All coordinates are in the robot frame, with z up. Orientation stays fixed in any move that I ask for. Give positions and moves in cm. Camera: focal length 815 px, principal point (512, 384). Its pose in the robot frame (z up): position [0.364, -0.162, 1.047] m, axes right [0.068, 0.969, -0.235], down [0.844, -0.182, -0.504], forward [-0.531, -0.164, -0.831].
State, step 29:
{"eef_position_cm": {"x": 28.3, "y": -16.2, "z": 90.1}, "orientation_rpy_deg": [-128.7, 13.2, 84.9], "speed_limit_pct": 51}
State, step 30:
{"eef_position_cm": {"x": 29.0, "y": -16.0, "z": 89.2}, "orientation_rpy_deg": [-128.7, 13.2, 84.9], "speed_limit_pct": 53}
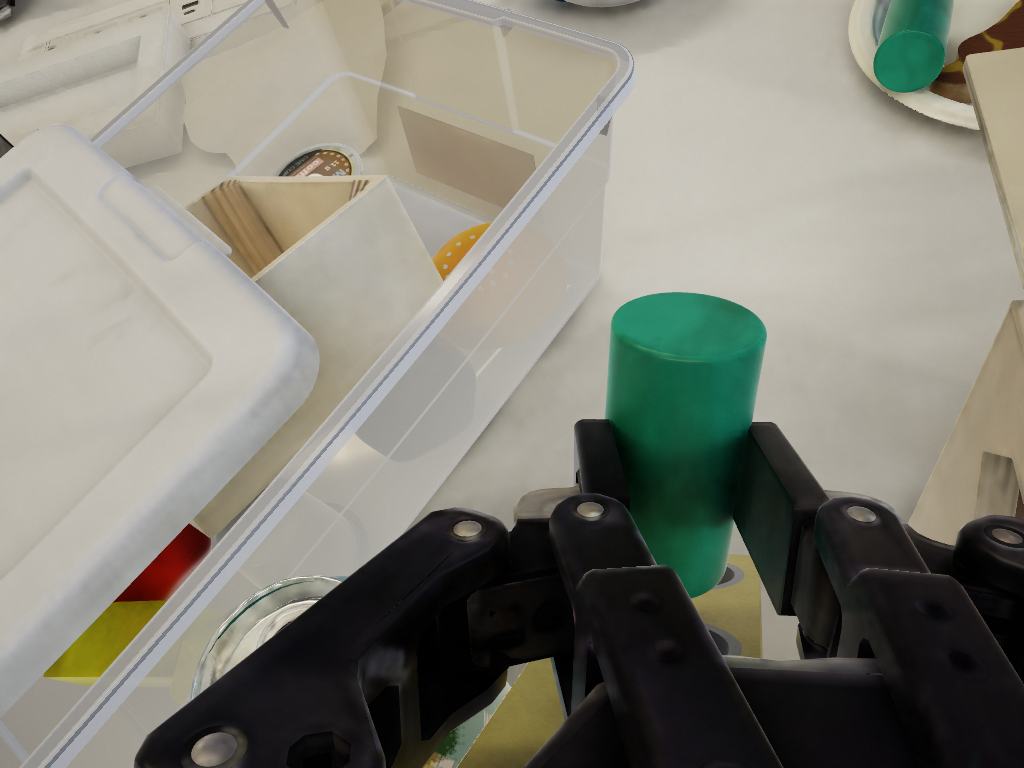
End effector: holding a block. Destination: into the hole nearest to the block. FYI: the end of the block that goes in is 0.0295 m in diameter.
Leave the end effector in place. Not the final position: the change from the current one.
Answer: {"x": 0.0, "y": 0.0, "z": 0.0}
